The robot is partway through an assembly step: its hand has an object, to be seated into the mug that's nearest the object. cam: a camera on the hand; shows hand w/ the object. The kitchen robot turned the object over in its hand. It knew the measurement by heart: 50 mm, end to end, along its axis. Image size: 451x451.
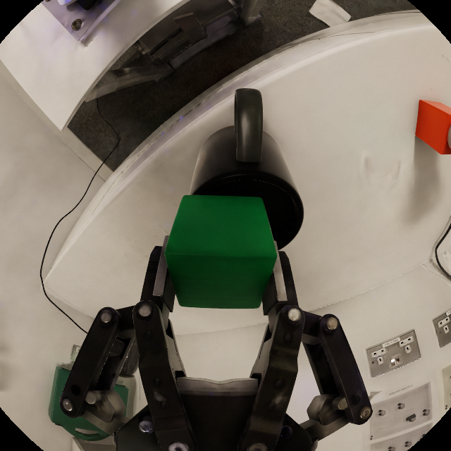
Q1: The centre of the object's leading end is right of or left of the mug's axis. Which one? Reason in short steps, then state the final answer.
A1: Leading end at (221, 225), mug at (245, 226)
Gap along the axis ≈ 3.6 mm
Pushed straight in, it lands at (221, 222)
Its miss has a component of 23.1 px left
Scale that way ≈ 1.42 px/mm
Offset = 23.1 / 1.42 = 16.3 mm
Final answer: left
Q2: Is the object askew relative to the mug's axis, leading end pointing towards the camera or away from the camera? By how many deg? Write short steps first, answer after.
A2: If it were straight, the object would be seen about 46° from end-on
It's seen about 39° from end-on
Its back end leans 46 - 39 = 7° towards the camera, so its leading end points away from the camera
Final answer: 7° away
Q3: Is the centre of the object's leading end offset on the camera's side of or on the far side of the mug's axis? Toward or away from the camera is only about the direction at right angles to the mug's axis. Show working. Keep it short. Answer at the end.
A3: Leading end at (221, 225), mug at (245, 226)
Gap along the axis ≈ 3.6 mm
Pushed straight in, it lands at (221, 222)
Its miss has a component of 4.3 px towards the camera
Scale that way ≈ 1.0 px/mm
Offset = 4.3 / 1.0 = 4.3 mm
Final answer: camera's side
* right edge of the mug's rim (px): (297, 225)
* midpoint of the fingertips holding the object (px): (221, 243)
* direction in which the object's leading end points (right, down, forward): [0.00, -0.63, 0.78]
